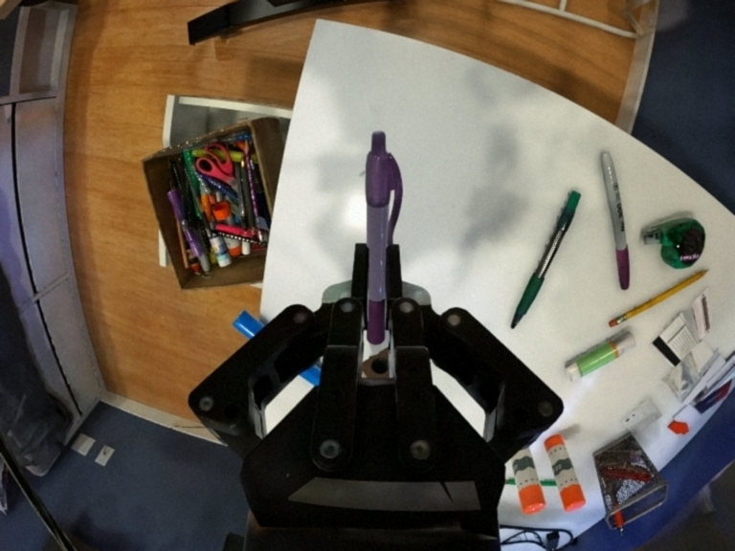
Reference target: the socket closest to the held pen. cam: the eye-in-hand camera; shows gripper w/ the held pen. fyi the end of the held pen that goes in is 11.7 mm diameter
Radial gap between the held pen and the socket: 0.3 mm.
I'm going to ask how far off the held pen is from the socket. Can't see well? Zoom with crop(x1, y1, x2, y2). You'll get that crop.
crop(330, 300, 440, 410)
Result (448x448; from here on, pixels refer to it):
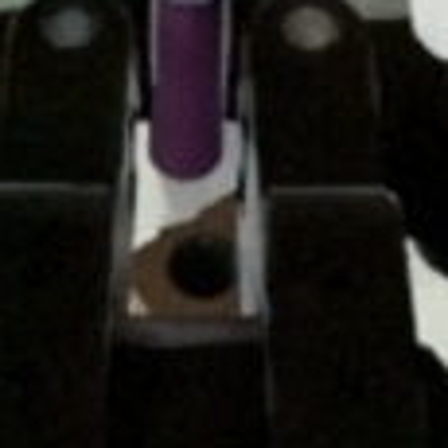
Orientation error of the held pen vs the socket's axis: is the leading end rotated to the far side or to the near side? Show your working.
Leading end at (184, 211)
30 mm back along its center line: (186, 90)
If it were straight, that would be at (162, 119)
The difference has a component of 24.6 px to the far side
At about 5.94 px/mm, that's 24.6 / 5.94 = 4.1 mm
Its rear end leans asin(4.1 / 30) = 8° that way, so its leading end points to the near side
Answer: Near side
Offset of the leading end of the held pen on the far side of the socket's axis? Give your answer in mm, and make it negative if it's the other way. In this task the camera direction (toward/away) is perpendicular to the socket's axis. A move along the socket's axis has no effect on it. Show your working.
Leading end at (184, 211), socket at (203, 266)
Gap along the axis ≈ 28.5 mm
Pushed straight in, it lands at (200, 280)
Its miss has a component of 12.7 px to the near side
Scale that way ≈ 5.05 px/mm
Offset = 12.7 / 5.05 = 2.5 mm
Answer: -2.5
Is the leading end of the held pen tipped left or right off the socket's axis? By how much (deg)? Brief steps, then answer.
Leading end at (184, 211)
30 mm back along its center line: (186, 90)
If it were straight, that would be at (162, 119)
The difference has a component of 29.8 px right
At about 6.96 px/mm, that's 29.8 / 6.96 = 4.3 mm
Its rear end leans asin(4.3 / 30) = 8° that way, so its leading end points left
Answer: 8° left
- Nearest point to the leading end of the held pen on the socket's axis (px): (187, 196)
